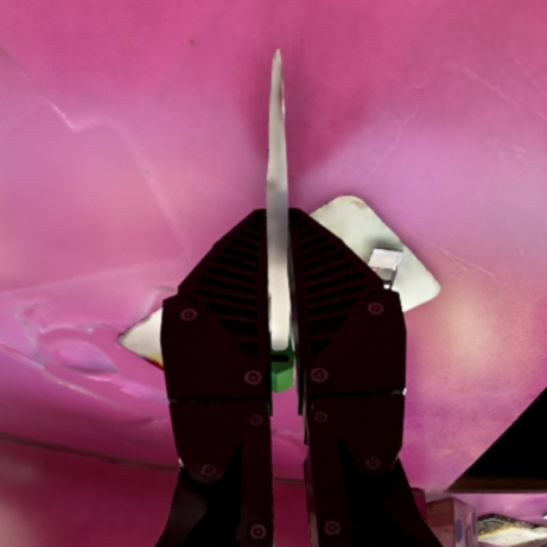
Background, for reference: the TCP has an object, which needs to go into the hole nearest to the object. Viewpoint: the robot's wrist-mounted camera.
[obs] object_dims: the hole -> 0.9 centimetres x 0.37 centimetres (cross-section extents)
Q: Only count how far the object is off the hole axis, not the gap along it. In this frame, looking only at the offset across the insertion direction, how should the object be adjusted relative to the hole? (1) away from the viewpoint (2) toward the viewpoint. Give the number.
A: 2
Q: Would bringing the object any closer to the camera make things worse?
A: No
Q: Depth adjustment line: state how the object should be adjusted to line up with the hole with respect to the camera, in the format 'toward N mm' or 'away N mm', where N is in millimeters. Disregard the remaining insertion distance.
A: toward 4 mm
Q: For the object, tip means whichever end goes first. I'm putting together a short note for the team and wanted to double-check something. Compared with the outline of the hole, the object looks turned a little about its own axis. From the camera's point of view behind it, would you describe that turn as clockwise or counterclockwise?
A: Counterclockwise
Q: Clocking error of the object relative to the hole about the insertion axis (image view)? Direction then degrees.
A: CCW 8 deg
